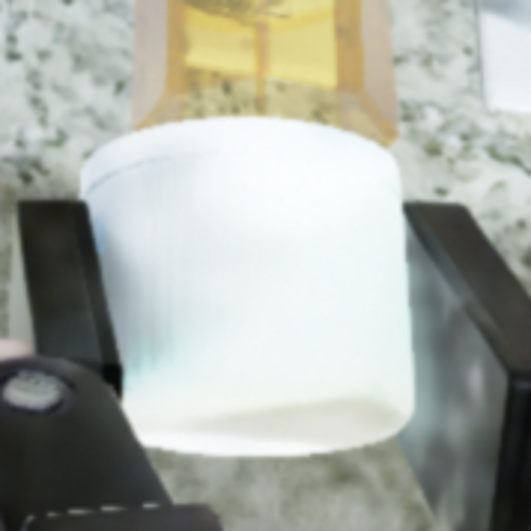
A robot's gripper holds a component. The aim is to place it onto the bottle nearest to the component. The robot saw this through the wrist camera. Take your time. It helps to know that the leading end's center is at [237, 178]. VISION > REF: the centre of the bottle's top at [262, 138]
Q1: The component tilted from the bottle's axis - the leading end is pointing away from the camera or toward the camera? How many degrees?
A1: Toward, 5.4°
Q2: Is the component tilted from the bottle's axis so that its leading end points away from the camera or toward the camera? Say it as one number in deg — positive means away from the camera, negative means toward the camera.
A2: -5.4
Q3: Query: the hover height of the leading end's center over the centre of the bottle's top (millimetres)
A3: 4.6 mm
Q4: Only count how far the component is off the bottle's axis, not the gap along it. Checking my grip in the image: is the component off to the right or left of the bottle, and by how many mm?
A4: Left, 2.7 mm
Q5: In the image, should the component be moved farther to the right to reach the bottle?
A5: Yes
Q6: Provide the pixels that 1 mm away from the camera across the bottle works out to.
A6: 4.8
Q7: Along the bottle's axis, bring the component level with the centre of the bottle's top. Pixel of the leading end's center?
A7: [236, 137]
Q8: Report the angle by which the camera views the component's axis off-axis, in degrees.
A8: 67.7°
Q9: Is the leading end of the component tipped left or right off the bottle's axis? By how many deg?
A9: Right, 0.4°
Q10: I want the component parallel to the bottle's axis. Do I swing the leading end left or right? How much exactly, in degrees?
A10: Left, 0.4°
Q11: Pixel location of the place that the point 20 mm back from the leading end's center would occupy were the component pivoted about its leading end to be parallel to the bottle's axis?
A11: [240, 367]
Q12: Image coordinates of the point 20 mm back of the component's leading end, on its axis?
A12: [239, 373]
